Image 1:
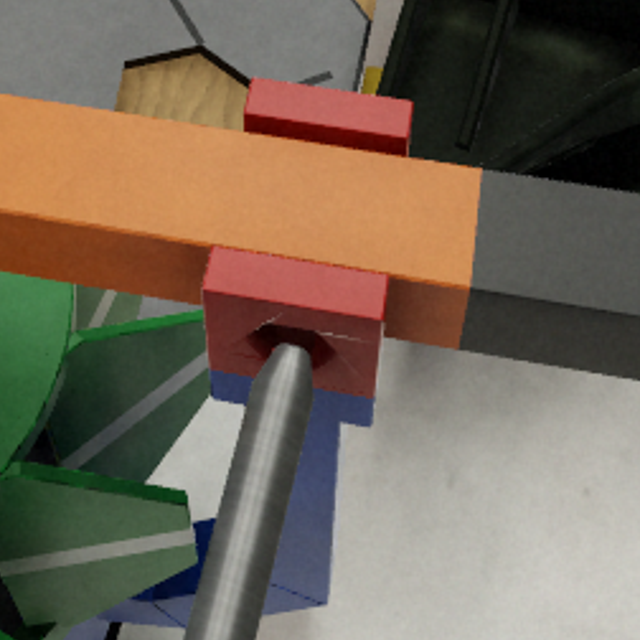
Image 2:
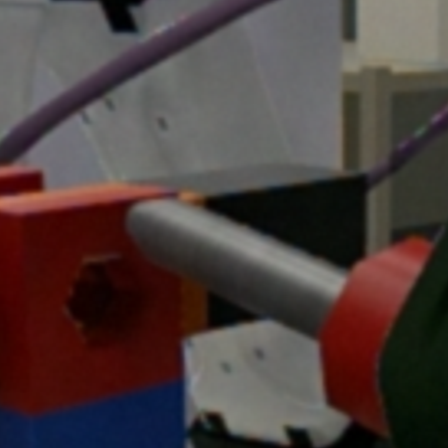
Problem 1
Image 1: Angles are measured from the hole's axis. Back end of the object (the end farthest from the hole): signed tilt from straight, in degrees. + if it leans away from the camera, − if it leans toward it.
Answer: 9°

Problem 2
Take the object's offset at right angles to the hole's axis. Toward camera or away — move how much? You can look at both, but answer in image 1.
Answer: 7.8 mm away from the camera.

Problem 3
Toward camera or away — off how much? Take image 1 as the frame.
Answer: 7.8 mm toward the camera.

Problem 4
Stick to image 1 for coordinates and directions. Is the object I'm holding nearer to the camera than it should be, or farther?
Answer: It's nearer than it should be.

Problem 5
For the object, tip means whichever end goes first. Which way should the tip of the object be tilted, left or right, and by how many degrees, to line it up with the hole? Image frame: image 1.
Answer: Left, 4 degrees

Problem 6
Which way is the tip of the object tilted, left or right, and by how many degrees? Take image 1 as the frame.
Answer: Right, 4 degrees

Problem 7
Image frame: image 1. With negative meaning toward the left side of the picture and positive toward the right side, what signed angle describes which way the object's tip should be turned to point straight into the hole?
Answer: -4°
